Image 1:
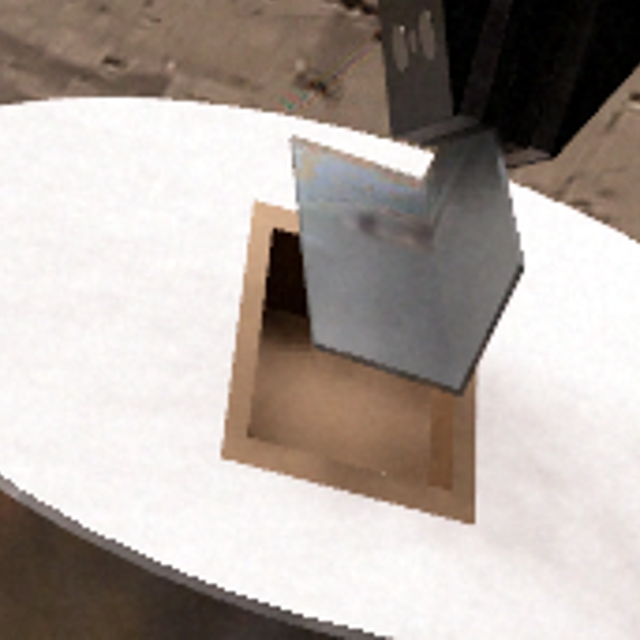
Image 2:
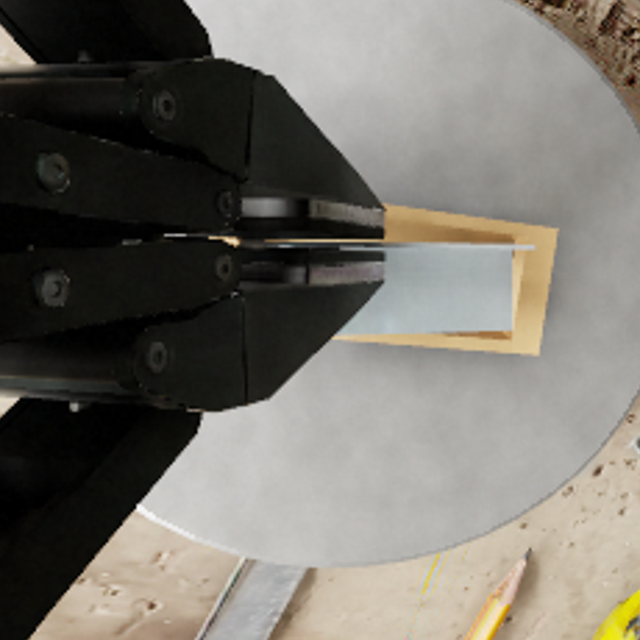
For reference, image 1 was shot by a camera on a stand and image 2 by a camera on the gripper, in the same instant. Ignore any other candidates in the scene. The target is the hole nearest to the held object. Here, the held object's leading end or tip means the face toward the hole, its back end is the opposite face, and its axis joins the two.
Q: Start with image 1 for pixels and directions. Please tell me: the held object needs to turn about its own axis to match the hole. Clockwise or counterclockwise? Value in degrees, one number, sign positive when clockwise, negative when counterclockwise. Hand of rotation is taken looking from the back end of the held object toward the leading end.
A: 7
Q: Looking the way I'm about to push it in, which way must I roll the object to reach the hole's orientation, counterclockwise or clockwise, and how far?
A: Clockwise, 7°.
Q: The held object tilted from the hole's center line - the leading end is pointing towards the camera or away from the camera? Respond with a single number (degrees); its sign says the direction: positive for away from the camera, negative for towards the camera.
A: 1
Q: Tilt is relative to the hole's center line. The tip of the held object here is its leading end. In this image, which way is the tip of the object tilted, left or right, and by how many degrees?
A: Left, 7 degrees
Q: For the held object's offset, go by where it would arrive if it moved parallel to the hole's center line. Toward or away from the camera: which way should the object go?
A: Toward the camera
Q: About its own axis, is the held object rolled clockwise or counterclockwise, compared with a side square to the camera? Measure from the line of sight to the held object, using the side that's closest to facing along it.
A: counterclockwise
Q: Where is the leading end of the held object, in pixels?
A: (372, 263)
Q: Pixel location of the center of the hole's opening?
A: (357, 352)
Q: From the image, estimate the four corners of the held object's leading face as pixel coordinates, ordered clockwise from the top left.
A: (289, 139), (425, 185), (462, 397), (313, 348)
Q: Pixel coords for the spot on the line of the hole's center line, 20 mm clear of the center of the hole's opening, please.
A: (407, 196)
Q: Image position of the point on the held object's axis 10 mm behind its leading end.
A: (407, 188)
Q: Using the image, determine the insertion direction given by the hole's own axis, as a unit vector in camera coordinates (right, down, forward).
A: [-0.26, 0.88, 0.39]
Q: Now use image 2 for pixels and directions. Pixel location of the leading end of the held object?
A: (385, 288)
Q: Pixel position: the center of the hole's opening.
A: (386, 274)
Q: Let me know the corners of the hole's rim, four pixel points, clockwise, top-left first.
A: (242, 198), (527, 237), (511, 340), (227, 316)
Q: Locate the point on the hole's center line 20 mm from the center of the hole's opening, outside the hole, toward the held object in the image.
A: (397, 289)
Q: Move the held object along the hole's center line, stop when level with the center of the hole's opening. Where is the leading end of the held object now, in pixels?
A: (380, 280)
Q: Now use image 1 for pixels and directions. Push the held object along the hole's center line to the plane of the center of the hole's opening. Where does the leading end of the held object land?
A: (346, 345)
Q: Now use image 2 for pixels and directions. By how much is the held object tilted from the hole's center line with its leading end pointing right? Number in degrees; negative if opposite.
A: -3
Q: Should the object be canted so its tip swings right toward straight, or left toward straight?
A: Right
